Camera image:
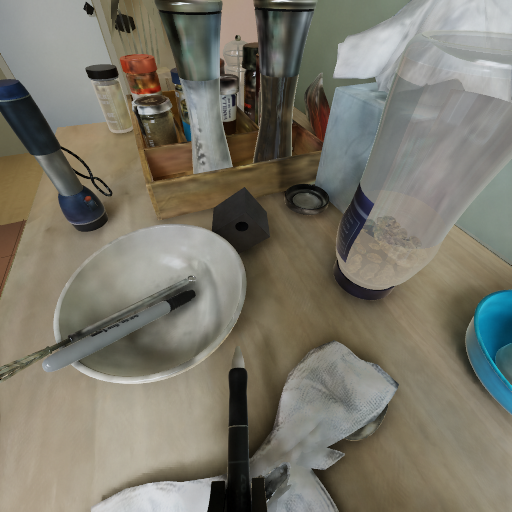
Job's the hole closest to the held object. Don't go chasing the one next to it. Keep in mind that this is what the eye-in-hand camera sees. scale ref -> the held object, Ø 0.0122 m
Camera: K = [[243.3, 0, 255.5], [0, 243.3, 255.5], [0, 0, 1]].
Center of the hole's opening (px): (241, 226)
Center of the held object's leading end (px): (237, 346)
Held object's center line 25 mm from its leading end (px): (238, 387)
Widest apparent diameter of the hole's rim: 13 px
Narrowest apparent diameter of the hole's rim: 10 px
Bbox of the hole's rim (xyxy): [235, 221, 248, 231]
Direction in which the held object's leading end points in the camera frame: [-0.05, -0.75, 0.66]
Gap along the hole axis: 125.4 mm
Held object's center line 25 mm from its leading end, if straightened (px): (238, 387)
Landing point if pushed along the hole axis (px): (236, 224)

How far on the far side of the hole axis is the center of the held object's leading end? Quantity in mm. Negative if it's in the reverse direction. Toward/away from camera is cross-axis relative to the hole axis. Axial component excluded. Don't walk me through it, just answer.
-2.8

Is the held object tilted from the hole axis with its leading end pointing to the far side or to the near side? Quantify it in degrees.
0.1 deg to the near side
